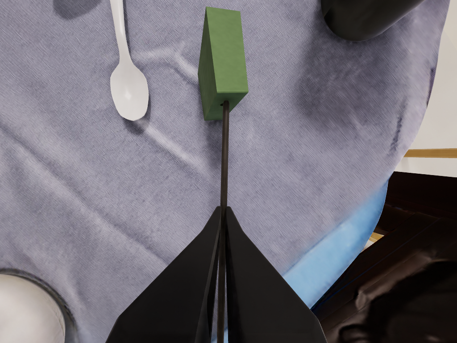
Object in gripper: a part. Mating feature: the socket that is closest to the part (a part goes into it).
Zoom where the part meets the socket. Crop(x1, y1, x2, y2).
crop(180, 50, 280, 150)
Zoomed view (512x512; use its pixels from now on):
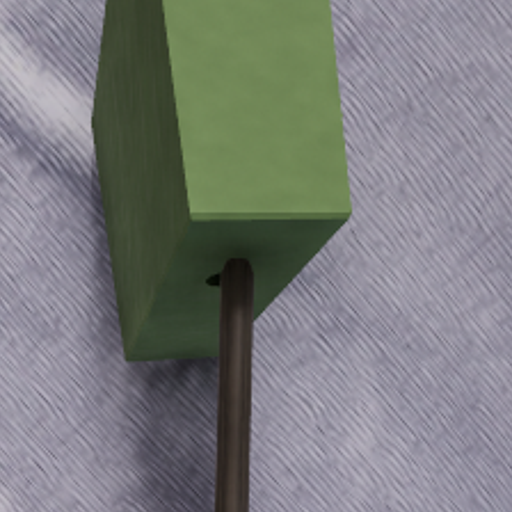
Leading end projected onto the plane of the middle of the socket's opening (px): (237, 257)

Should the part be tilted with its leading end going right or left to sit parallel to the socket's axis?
Left

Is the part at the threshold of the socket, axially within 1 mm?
Yes
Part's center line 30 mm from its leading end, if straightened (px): (266, 491)
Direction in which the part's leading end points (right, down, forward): [0.03, -0.99, -0.14]
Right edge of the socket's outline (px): (247, 276)

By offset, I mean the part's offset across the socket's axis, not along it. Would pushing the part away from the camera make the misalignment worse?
No

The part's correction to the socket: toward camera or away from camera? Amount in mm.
Away from camera, 8.0 mm.
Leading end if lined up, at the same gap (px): (226, 284)
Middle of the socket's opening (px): (226, 279)
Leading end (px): (237, 262)

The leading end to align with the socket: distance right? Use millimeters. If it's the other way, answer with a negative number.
-1.9
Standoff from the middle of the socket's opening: 0.6 mm
